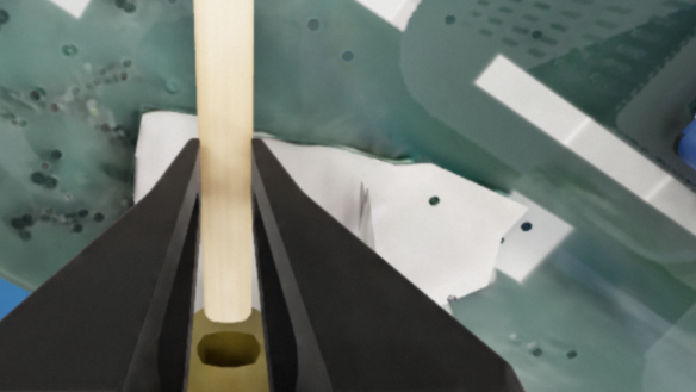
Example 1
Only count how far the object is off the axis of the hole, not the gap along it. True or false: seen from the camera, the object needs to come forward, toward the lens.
True

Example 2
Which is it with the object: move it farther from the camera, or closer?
Move it closer to the camera, 1.5 mm.
